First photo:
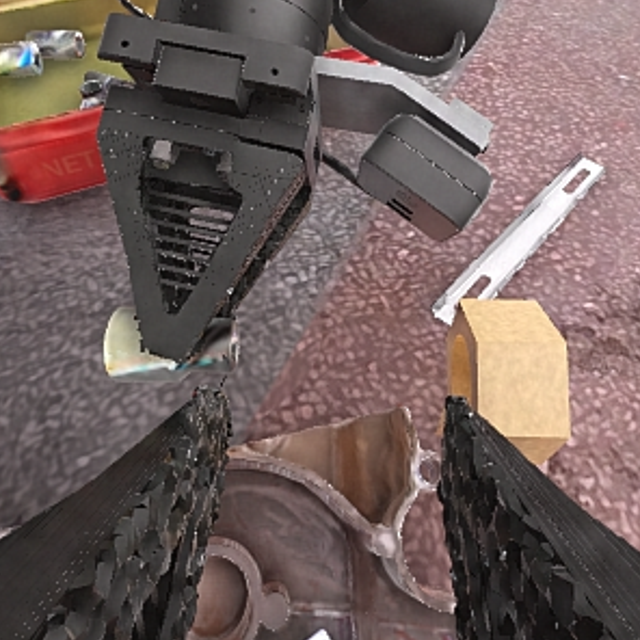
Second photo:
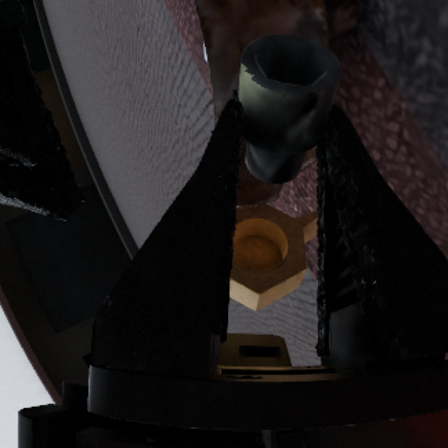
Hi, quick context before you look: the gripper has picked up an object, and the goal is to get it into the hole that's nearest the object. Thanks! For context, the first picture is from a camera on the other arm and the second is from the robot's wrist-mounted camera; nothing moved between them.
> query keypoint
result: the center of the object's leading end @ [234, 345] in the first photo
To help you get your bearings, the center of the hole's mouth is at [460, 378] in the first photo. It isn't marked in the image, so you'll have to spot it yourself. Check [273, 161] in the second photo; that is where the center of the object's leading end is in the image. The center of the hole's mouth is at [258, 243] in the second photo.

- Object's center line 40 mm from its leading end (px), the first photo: [126, 343]
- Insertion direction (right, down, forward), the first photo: [1.00, 0.02, -0.03]
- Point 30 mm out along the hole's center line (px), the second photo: [262, 215]
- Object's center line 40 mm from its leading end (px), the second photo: [290, 68]
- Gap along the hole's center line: 82.2 mm
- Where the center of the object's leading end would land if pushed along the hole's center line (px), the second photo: [256, 260]
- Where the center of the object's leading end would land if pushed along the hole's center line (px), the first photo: [460, 351]

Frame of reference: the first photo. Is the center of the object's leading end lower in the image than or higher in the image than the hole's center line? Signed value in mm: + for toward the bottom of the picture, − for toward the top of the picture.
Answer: -9.6

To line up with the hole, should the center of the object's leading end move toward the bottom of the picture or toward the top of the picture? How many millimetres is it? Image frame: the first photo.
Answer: Down, 9.6 mm
